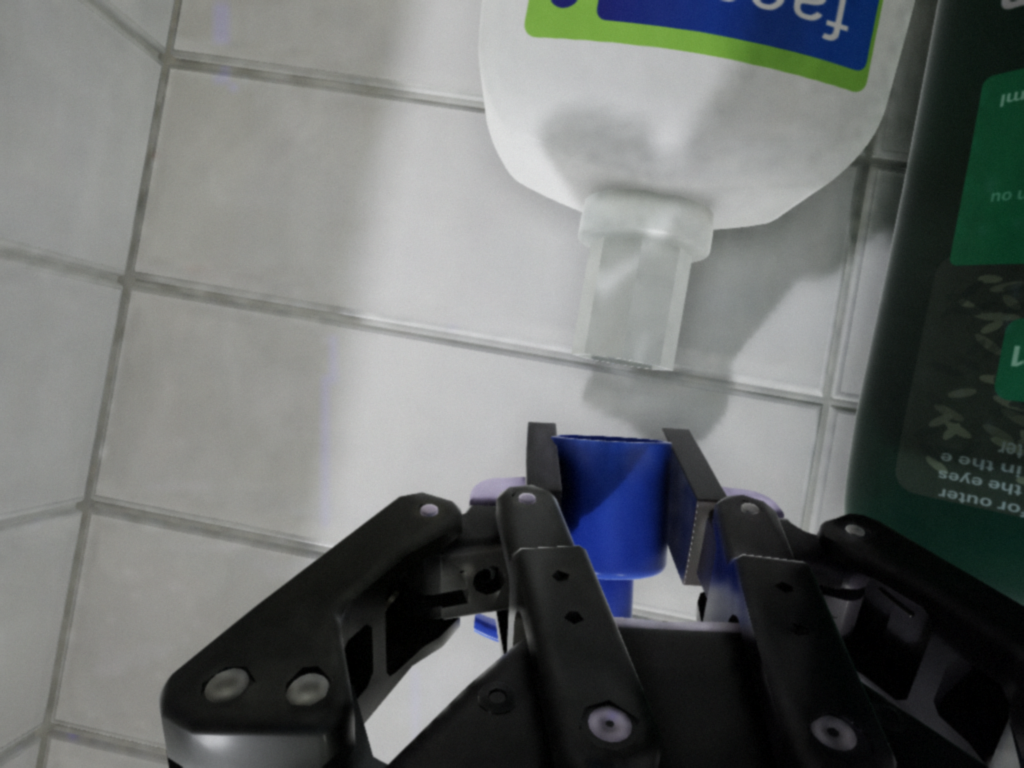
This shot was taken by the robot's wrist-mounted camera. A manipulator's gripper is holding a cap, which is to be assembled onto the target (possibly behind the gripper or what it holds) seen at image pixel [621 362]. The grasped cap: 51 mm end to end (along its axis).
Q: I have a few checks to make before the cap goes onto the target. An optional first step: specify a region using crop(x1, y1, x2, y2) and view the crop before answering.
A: crop(380, 190, 790, 600)
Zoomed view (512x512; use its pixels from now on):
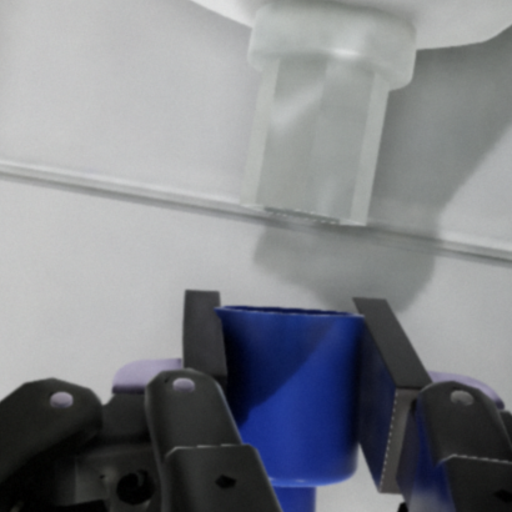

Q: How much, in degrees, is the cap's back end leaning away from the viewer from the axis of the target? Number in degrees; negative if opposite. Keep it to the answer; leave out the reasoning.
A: 0

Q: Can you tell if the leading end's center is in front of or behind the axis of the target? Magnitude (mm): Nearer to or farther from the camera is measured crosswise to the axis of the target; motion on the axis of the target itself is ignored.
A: Hard to tell from this view: somewhere between 9.0 mm in front and 7.0 mm behind. I'd look again from closer, or from another side.
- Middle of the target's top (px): (301, 215)
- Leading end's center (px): (287, 310)
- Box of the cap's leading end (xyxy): [211, 305, 364, 315]
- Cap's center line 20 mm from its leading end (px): (283, 412)
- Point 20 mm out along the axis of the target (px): (284, 314)
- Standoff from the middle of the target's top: 19.1 mm
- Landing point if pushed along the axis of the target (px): (304, 215)
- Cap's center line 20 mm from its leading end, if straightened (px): (270, 410)
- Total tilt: 7°
